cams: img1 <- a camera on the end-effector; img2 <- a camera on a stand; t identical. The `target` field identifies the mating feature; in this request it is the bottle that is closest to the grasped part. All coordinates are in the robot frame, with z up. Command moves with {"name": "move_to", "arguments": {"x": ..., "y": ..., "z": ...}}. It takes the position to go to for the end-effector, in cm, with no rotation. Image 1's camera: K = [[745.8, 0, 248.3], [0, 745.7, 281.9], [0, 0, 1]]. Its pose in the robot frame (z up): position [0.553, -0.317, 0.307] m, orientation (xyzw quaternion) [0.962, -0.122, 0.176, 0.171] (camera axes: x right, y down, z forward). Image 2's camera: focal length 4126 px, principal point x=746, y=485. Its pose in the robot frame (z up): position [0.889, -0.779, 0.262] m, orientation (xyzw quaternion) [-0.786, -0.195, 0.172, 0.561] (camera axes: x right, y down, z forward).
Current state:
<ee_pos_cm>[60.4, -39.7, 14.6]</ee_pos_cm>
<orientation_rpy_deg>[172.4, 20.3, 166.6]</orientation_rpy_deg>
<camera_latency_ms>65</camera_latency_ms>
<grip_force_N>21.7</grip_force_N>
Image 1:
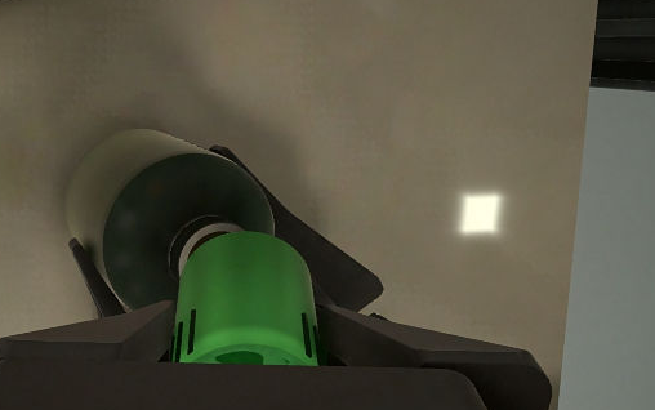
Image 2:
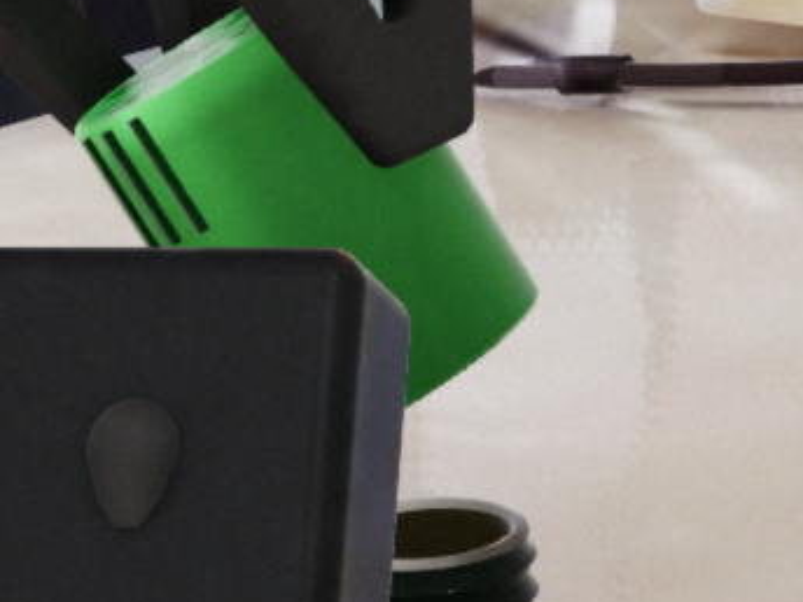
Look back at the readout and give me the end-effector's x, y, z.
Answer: [60.4, -39.7, 14.6]

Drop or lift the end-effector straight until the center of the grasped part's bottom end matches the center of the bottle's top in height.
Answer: {"name": "move_to", "arguments": {"x": 60.4, "y": -39.7, "z": 12.6}}

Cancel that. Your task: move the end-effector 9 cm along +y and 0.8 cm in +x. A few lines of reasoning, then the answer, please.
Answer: Now at [60.4, -39.7, 14.6]
Move by [0.8, 9.0, 0.0]
x: 60.4 + 0.8 = 61.2
y: -39.7 + 9.0 = -30.7
z: 14.6 + 0.0 = 14.6
Answer: {"name": "move_to", "arguments": {"x": 61.2, "y": -30.7, "z": 14.6}}
